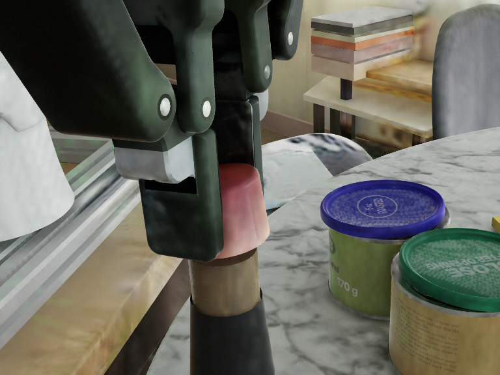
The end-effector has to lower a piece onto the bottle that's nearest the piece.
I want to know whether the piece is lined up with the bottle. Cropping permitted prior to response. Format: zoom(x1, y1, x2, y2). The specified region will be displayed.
zoom(150, 210, 290, 350)
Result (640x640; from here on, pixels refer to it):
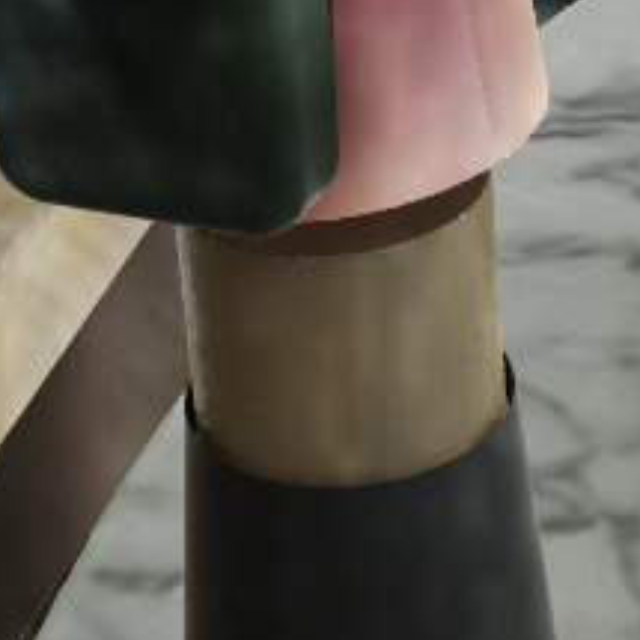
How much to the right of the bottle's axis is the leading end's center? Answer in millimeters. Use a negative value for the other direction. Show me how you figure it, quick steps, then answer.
Leading end at x=361, y=129, bottle at x=332, y=173
Gap along the axis ≈ 4.3 mm
Pushed straight on, it lands at x=365, y=187
Its miss has a component of 32.2 px to the right
Scale that way ≈ 15.23 px/mm
Offset = 32.2 / 15.23 = 2.1 mm
Final answer: +2.1
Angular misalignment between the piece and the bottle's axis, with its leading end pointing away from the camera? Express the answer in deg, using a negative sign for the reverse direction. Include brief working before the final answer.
If it were straight, the piece would be seen about 62° from end-on
It's seen about 66° from end-on
Its rear end leans 66 - 62 = 4° further from the camera, so its leading end points nearer to the camera
Final answer: -4
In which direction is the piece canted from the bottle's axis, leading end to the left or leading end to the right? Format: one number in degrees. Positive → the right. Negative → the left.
+8
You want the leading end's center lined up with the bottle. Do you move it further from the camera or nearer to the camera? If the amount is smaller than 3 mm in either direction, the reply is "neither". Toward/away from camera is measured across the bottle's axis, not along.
neither
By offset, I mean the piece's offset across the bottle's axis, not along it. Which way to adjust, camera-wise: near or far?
Far.
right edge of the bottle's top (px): x=493, y=160
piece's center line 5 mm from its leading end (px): x=344, y=60
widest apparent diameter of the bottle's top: 320 px
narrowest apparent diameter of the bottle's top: 157 px
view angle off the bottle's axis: 61°
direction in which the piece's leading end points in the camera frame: [0.20, 0.92, 0.35]
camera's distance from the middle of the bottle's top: 20.0 cm
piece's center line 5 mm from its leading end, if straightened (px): x=355, y=61
